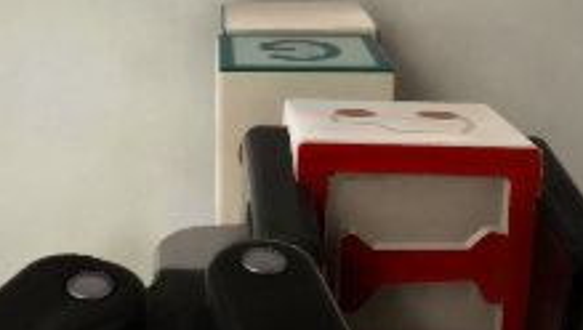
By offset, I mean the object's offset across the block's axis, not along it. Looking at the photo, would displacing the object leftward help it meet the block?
Yes
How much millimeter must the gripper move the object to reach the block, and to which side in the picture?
9.1 mm to the left
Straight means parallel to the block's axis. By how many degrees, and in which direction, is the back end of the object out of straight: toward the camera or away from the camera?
4.3°, toward the camera
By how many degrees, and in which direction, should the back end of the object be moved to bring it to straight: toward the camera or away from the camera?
4.3°, away from the camera
